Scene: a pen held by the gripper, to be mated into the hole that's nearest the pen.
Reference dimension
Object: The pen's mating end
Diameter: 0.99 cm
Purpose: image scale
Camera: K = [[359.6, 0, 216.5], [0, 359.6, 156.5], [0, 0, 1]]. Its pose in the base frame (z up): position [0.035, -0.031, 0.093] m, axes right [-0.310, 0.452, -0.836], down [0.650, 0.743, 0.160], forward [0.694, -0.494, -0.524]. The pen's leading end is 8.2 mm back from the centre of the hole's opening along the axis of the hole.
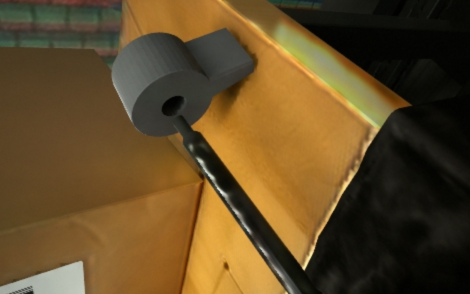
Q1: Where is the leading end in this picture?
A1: (178, 120)

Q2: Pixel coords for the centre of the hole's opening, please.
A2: (174, 106)

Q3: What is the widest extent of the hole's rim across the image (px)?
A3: 27

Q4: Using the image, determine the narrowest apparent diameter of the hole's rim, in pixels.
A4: 18

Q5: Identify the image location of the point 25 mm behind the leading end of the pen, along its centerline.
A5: (205, 158)

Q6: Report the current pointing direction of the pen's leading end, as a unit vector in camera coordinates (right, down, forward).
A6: [-0.54, -0.72, 0.43]

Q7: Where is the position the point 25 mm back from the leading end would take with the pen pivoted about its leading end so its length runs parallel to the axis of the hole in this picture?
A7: (200, 159)

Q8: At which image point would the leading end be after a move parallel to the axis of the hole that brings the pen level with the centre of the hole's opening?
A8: (171, 108)

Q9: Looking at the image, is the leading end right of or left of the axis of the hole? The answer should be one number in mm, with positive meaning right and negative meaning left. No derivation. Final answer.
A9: -1.7

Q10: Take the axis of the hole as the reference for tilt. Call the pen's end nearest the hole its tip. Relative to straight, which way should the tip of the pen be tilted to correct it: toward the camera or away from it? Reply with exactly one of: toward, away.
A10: away

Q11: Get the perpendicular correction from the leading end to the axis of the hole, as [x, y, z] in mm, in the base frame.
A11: [-1.1, 0.0, -1.3]

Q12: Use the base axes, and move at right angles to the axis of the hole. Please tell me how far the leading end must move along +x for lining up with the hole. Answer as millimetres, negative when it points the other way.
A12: -1.1

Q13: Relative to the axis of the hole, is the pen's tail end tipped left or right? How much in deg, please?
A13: 5° right

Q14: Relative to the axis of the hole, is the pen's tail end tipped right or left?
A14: Right

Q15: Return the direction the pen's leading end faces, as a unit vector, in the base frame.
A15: [0.00, -0.99, 0.11]

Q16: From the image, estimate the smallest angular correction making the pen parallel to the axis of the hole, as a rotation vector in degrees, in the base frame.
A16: [6, 0, 0]

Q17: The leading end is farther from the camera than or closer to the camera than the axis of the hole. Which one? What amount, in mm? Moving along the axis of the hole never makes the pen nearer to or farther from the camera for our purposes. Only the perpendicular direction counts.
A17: 0.2 mm farther

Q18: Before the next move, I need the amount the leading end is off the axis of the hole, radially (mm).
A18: 1.7
